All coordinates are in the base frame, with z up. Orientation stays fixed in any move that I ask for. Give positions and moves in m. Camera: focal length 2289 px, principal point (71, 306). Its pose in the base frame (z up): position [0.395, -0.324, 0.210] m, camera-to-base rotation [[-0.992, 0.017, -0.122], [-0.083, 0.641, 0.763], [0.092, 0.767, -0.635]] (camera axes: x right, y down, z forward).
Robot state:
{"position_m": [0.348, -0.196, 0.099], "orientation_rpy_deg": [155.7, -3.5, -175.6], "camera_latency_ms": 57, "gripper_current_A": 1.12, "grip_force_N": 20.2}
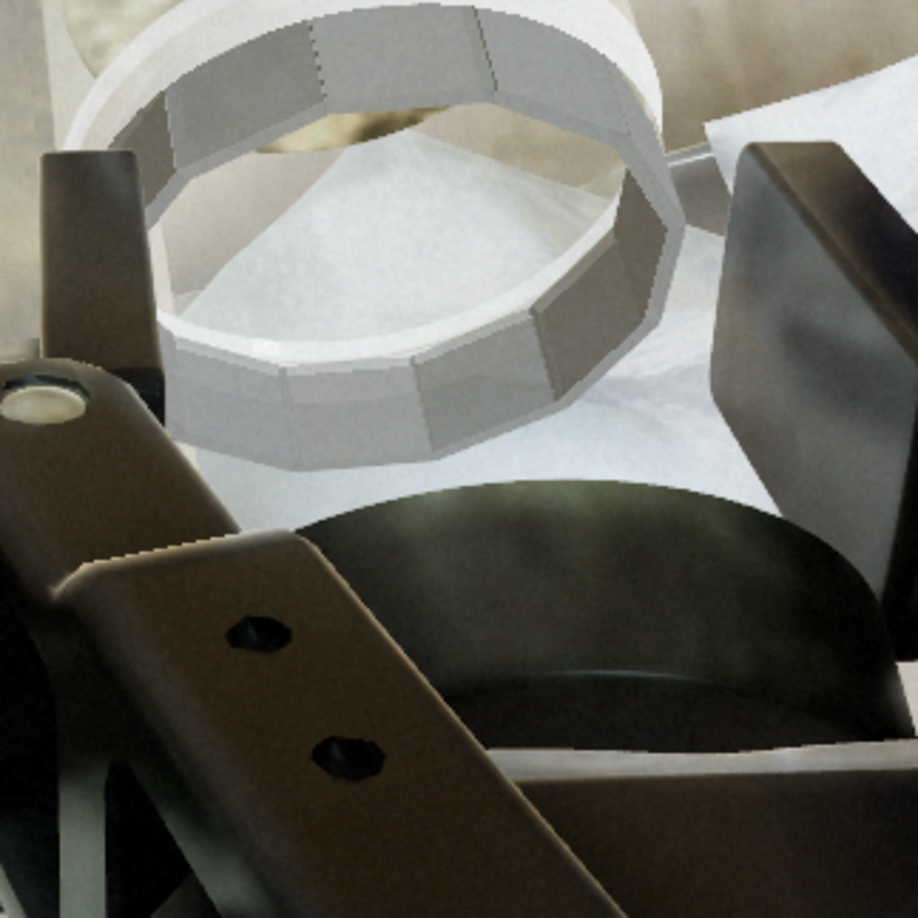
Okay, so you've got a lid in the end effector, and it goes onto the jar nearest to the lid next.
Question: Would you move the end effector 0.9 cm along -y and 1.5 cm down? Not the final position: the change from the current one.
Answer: [0.000, -0.009, -0.015]
